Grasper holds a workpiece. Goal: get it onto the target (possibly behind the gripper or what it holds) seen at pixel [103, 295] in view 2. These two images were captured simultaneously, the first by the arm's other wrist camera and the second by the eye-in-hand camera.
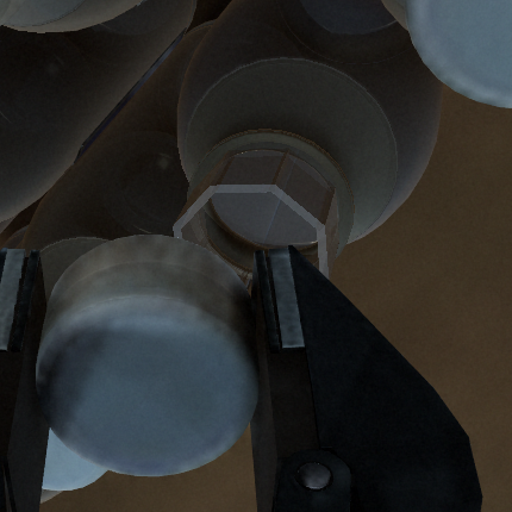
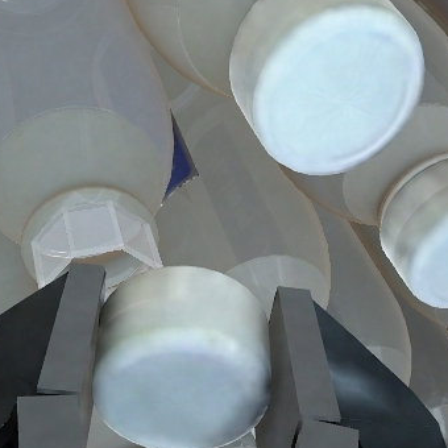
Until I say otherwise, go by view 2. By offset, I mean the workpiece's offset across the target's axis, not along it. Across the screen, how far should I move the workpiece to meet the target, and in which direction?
13.1 mm to the left
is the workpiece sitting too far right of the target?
yes
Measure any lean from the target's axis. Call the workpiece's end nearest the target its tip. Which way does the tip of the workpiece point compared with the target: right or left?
Right
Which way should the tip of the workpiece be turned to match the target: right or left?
Left
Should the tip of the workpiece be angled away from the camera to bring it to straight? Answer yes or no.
no
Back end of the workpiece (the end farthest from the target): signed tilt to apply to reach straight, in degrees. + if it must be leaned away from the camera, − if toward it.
4°
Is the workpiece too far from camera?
No
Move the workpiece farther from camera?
Yes
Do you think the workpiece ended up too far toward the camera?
Yes
